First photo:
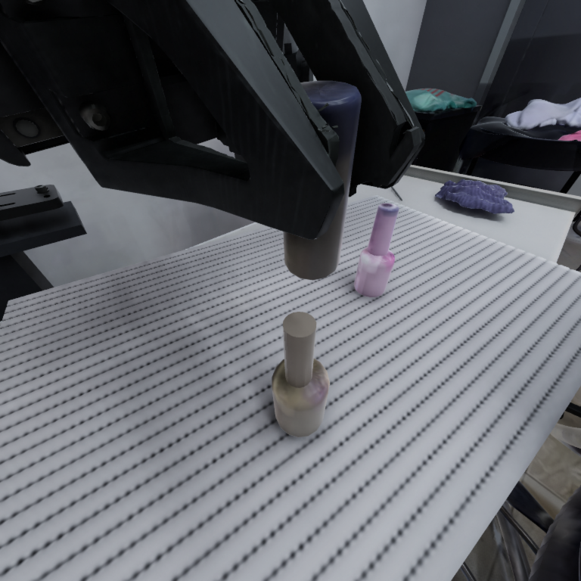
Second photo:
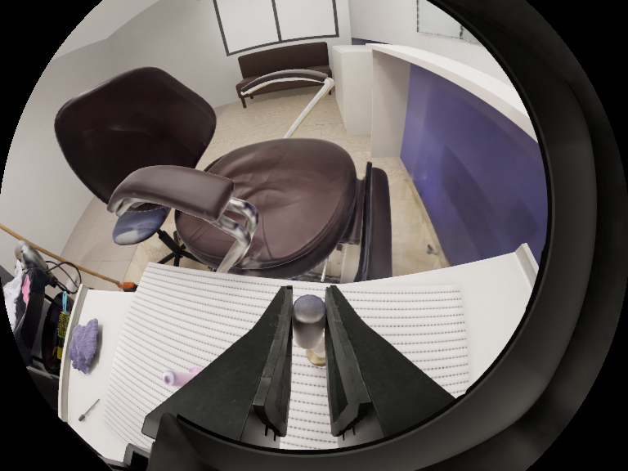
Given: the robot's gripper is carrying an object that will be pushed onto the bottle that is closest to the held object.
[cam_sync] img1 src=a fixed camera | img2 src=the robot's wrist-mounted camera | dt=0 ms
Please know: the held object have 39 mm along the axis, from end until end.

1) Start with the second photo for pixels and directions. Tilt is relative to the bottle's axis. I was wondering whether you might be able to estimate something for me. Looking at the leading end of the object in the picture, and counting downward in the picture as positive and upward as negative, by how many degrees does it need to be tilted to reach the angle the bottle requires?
-7°
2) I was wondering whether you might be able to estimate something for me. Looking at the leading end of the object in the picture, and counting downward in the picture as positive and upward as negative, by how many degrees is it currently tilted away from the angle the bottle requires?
+7°
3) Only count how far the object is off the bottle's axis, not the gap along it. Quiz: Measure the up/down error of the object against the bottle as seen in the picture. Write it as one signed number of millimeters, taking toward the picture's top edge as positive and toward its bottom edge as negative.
+0.7 mm
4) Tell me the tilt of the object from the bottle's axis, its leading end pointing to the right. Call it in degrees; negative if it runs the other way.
-8
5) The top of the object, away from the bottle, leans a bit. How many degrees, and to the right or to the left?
8° to the right
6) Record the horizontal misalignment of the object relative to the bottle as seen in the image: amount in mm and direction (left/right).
3.5 mm left
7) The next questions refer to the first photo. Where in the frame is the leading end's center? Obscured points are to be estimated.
[311, 261]
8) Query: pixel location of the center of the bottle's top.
[299, 323]
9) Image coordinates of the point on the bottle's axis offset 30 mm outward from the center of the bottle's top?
[301, 249]
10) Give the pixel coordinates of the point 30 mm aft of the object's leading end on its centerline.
[316, 147]
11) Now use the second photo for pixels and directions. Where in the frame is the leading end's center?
[308, 336]
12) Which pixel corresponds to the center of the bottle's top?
[318, 344]
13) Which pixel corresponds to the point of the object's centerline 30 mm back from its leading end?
[308, 316]
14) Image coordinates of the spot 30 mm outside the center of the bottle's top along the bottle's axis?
[313, 336]
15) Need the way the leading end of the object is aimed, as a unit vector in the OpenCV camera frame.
[-0.03, 0.70, 0.71]
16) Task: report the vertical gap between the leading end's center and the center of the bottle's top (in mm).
25.1 mm
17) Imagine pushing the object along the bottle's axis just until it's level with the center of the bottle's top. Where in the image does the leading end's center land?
[313, 343]
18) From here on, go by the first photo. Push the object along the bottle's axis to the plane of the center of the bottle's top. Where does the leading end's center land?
[308, 320]
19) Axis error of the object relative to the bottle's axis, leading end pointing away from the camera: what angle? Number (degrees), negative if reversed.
11
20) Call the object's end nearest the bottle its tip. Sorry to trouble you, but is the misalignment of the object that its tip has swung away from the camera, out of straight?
Yes
